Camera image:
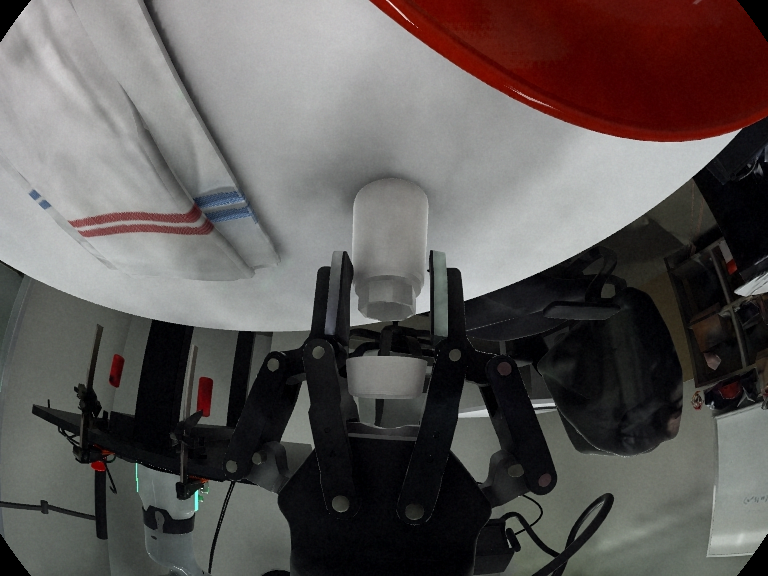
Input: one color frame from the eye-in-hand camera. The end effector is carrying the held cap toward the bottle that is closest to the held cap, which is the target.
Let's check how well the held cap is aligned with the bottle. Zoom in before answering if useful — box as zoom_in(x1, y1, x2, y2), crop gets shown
zoom_in(260, 170, 500, 410)
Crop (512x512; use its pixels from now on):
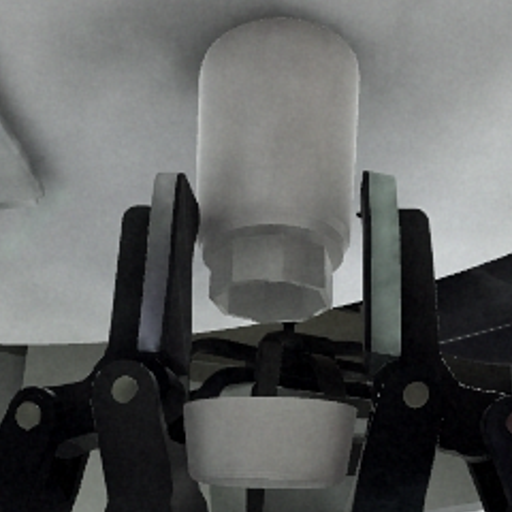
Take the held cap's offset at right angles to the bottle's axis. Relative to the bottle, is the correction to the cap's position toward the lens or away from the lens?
Away from the lens
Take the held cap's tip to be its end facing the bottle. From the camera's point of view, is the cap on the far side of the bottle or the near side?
The near side
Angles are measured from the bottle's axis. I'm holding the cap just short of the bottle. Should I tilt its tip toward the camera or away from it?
Away from the camera.
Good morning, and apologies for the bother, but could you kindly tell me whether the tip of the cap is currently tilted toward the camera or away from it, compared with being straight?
Toward
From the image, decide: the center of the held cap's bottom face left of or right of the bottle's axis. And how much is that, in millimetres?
0.3 mm right
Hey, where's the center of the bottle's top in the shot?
(271, 302)
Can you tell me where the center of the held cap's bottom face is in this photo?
(269, 410)
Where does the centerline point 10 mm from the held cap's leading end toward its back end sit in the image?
(268, 463)
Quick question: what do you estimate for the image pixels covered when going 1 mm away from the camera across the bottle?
1.6
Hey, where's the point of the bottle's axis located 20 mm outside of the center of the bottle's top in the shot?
(268, 389)
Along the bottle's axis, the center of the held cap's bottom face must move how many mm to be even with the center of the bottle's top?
28.3 mm
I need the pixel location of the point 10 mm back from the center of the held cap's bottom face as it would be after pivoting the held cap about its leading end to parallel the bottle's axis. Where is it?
(268, 463)
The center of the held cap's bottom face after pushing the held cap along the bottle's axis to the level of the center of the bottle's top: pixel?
(273, 273)
